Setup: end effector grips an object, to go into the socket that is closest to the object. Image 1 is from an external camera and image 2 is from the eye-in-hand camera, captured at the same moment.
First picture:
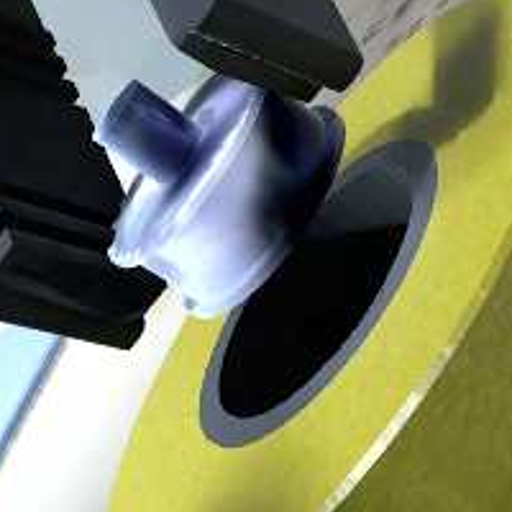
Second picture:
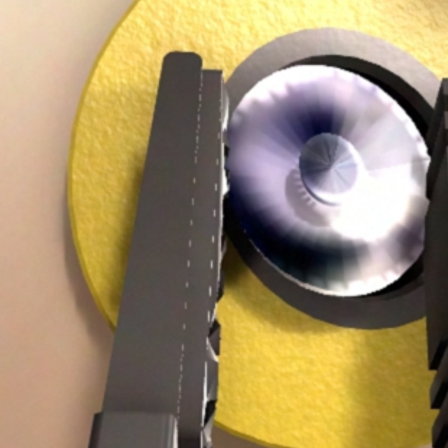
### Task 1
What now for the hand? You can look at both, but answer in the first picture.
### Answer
Move the object 3.2 mm down in the image. Then push it straight in.
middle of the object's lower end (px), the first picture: [264, 214]
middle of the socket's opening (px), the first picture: [310, 289]
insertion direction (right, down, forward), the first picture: [0.78, 0.53, 0.32]
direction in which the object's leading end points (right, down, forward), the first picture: [0.78, 0.52, 0.34]
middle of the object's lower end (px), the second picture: [329, 189]
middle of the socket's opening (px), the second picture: [349, 177]
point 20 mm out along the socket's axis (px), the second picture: [364, 169]
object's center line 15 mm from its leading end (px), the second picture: [338, 180]
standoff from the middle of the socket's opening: 7.1 mm
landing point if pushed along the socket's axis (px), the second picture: [326, 191]
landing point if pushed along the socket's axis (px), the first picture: [330, 258]
